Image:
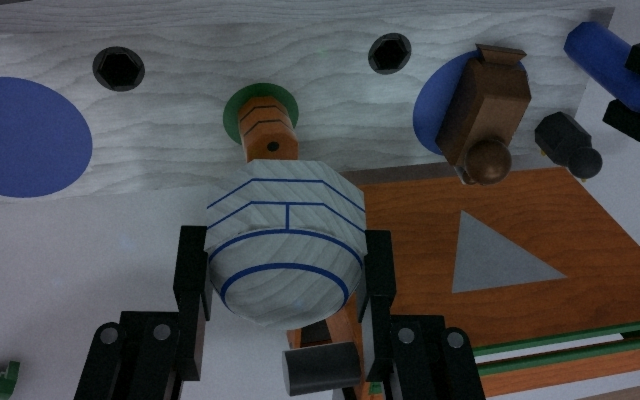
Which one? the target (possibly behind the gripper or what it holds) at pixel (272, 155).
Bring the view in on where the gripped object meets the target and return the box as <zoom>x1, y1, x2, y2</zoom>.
<zoom>150, 40, 440, 330</zoom>
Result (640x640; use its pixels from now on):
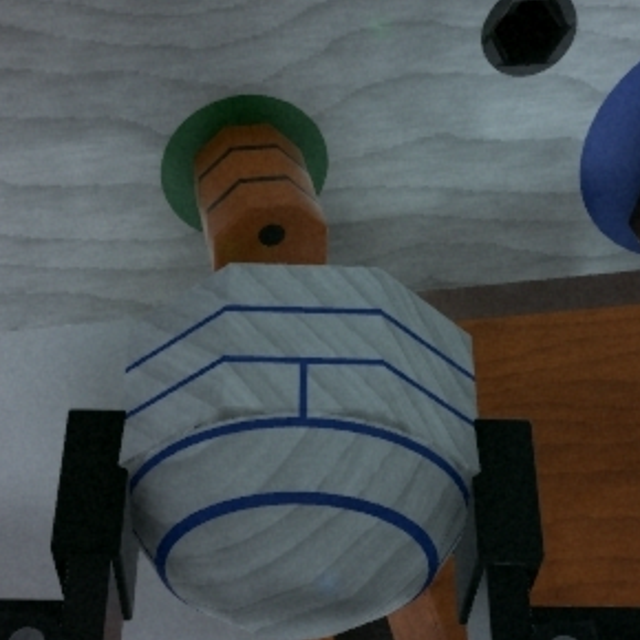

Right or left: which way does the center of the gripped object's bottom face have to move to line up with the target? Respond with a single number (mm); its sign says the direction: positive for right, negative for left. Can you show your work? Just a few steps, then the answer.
Leading end at (300, 371), target at (270, 254)
Gap along the axis ≈ 24.6 mm
Pushed straight on, it lands at (265, 250)
Its miss has a component of 4.0 px left
Scale that way ≈ 7.69 px/mm
Offset = 4.0 / 7.69 = 0.5 mm
Final answer: 0.5

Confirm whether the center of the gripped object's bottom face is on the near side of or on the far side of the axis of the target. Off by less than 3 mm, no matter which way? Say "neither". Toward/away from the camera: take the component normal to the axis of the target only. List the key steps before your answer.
Leading end at (300, 371), target at (270, 254)
Gap along the axis ≈ 24.6 mm
Pushed straight on, it lands at (265, 250)
Its miss has a component of 5.2 px to the near side
Scale that way ≈ 6.19 px/mm
Offset = 5.2 / 6.19 = 0.8 mm
Final answer: neither

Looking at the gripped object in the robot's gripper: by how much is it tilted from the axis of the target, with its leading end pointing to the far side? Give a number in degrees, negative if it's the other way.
-10

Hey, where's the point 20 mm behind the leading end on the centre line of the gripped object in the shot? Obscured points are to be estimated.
(298, 520)

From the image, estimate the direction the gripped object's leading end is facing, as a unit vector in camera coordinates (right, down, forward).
[-0.02, -0.79, 0.61]

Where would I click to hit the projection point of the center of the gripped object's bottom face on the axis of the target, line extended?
(306, 375)
